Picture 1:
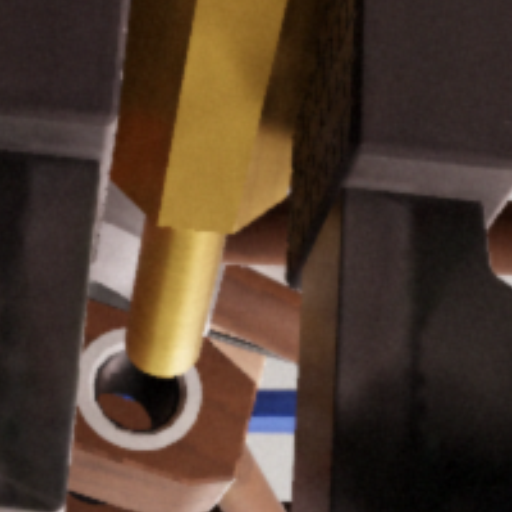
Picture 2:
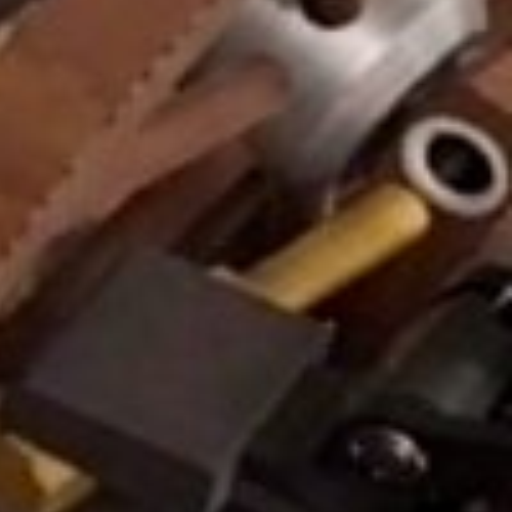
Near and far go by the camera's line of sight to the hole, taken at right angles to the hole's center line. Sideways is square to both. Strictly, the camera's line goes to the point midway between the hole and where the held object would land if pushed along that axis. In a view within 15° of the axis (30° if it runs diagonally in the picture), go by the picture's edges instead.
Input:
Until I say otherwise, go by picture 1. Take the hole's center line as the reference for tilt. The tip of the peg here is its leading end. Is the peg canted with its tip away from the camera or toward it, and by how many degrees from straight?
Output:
Tip toward the camera, 5°
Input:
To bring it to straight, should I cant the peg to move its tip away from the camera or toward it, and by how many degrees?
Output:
Tip away from the camera, 5°
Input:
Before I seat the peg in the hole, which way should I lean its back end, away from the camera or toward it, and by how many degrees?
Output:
Toward the camera, by 5 degrees.
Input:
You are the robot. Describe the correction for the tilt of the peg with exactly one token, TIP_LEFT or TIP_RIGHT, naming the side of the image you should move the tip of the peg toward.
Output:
TIP_LEFT
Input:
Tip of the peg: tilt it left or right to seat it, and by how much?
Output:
Left by 8°
